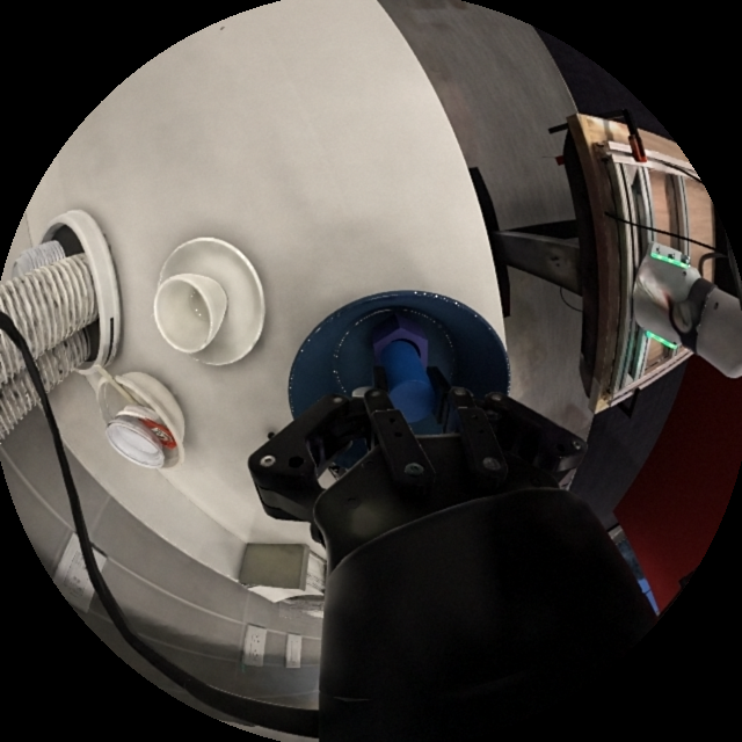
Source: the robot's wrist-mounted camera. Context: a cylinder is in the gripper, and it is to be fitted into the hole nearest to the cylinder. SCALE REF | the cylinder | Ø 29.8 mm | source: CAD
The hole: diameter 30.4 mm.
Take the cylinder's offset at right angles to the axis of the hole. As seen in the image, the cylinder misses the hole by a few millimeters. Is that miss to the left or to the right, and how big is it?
To the left, 3 mm

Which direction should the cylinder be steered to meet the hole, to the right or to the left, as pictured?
It should be steered to the right.

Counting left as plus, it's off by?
3 mm

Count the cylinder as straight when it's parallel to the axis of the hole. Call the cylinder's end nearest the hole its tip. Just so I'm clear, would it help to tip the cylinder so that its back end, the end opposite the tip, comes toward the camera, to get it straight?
No

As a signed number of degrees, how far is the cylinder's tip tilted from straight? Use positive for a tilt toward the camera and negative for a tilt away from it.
-2°

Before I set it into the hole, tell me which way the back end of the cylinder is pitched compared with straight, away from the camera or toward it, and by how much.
Toward the camera by 2°
